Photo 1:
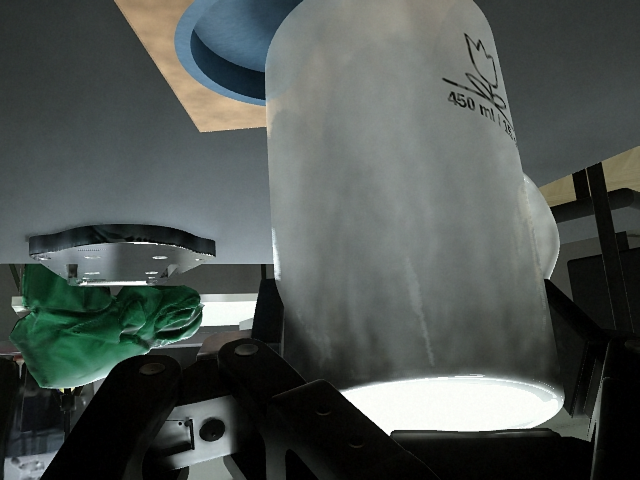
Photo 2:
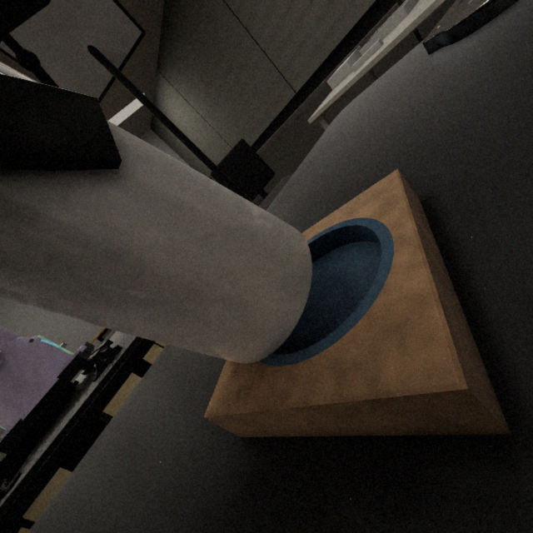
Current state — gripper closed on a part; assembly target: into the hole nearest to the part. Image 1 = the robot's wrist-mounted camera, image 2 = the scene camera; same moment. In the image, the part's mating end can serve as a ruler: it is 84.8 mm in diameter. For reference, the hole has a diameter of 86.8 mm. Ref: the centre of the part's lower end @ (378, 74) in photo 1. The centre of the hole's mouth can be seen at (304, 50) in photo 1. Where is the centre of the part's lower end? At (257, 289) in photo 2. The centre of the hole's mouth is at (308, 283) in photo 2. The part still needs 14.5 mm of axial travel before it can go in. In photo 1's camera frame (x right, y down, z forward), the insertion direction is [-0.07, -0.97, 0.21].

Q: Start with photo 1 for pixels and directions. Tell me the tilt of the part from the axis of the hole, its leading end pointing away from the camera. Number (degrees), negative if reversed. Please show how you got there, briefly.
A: If it were straight, the part would be seen about 62° from end-on
It's seen about 41° from end-on
Its rear end leans 62 - 41 = 21° towards the camera, so its leading end points away from the camera
=> +21
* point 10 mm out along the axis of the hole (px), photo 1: (306, 74)
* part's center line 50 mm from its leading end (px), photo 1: (391, 178)
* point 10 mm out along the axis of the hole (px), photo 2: (296, 272)
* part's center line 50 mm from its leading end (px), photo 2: (179, 257)
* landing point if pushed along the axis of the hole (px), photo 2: (274, 303)
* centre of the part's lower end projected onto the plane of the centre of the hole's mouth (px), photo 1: (374, 40)
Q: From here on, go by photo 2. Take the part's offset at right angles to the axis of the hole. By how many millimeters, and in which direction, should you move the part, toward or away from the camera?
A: 15.9 mm toward the camera
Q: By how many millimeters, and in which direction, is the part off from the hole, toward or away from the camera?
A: 15.9 mm away from the camera
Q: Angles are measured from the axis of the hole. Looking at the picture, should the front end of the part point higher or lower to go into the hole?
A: lower
